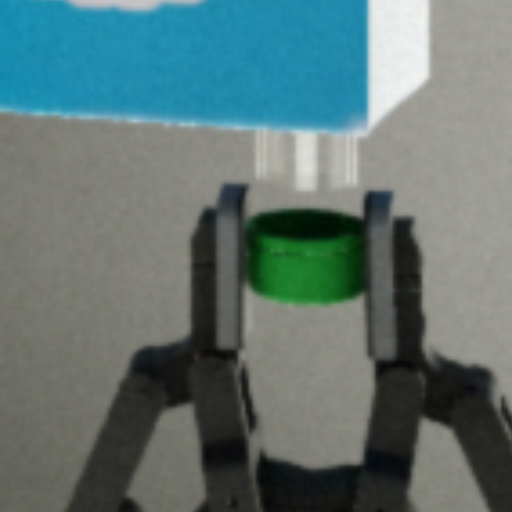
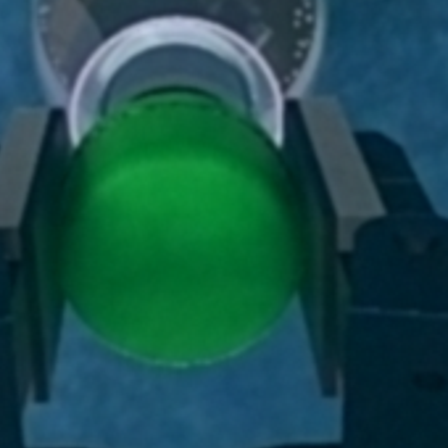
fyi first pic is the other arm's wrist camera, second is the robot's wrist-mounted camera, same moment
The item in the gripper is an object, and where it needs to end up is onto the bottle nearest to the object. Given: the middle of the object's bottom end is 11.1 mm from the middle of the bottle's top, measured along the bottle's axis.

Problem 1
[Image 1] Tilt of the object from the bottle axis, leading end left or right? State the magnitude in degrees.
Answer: 1 deg left
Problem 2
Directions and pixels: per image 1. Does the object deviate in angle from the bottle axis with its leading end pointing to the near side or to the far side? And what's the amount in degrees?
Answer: 4 deg to the near side
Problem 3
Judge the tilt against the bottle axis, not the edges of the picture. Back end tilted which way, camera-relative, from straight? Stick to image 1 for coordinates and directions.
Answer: Away from the camera.
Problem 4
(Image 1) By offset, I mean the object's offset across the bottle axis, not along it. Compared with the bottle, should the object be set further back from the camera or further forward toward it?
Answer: Further forward
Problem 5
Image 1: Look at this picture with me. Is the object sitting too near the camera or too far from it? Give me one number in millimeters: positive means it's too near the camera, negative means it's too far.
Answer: -2 mm
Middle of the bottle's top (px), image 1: x=306, y=181
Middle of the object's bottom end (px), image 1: x=306, y=224
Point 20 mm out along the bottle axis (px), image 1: x=305, y=261
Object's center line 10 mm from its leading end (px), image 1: x=307, y=263
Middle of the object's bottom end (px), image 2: x=176, y=200
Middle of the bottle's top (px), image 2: x=176, y=159
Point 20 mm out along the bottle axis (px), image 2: x=176, y=215
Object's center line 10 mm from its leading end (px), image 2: x=178, y=236
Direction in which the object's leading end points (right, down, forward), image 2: [0.03, -0.32, 0.95]
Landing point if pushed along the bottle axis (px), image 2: x=176, y=170
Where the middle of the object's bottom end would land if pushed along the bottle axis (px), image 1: x=306, y=180
